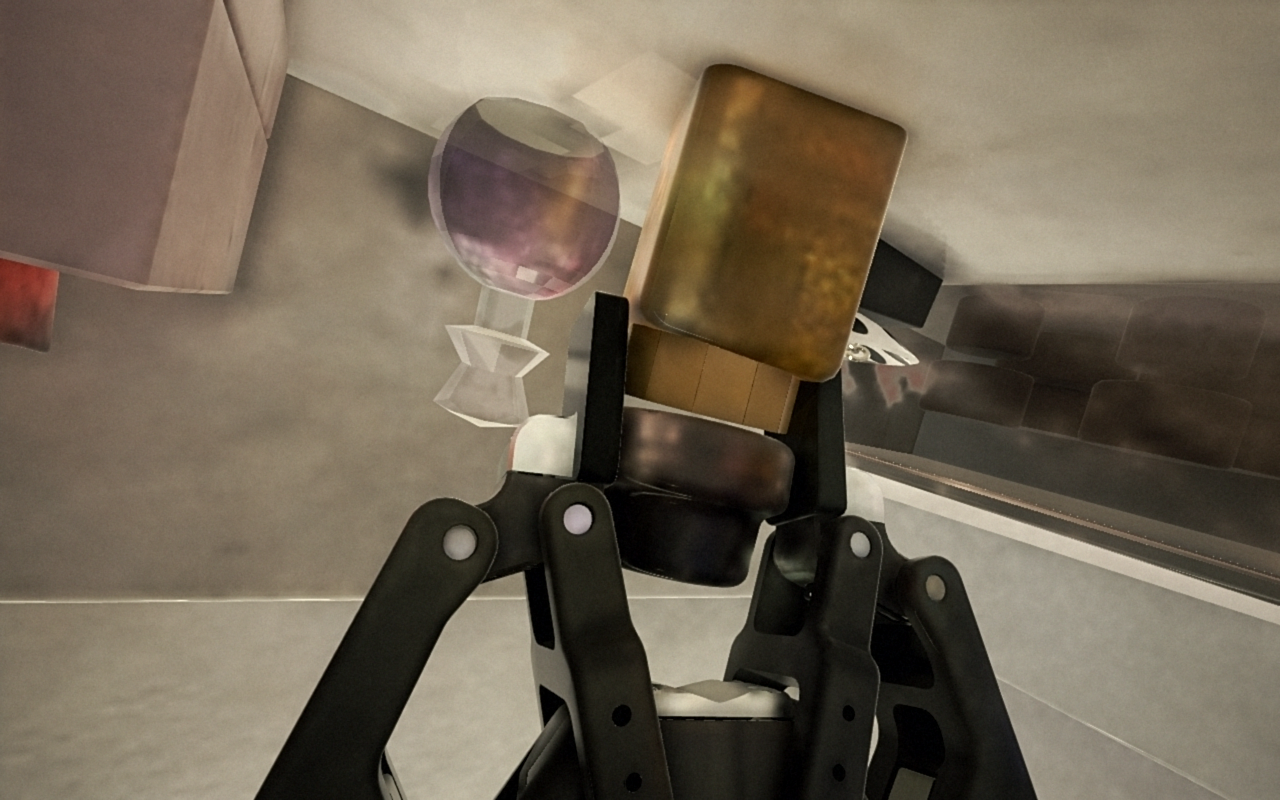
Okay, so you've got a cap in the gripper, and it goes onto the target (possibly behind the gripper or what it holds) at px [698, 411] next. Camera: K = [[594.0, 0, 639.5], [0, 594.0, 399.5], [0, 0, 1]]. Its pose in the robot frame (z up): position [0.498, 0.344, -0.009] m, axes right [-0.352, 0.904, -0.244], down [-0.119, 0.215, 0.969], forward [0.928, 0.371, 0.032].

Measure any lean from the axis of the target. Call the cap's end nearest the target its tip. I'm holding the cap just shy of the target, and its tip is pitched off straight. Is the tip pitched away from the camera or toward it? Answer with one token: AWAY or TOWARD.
AWAY

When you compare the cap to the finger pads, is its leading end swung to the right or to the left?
right

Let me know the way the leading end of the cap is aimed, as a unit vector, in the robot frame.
[0.18, 0.03, -0.98]

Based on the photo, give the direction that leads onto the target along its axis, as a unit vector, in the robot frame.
[0.00, 0.00, -1.00]

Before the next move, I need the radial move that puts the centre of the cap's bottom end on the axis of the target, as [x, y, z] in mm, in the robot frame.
[0.0, 0.8, 0.0]

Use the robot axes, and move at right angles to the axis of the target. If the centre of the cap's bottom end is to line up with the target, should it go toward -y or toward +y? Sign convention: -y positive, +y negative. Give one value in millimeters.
-1

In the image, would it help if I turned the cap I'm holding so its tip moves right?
Yes

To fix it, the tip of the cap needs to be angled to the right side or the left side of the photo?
It needs to be angled to the right side.
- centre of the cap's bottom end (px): (691, 427)
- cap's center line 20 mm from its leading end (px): (673, 517)
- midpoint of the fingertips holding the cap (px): (703, 330)
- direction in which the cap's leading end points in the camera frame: [0.20, -0.97, 0.15]
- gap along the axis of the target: 4 mm
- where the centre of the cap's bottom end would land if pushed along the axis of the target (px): (695, 410)
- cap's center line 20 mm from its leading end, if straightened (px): (668, 514)
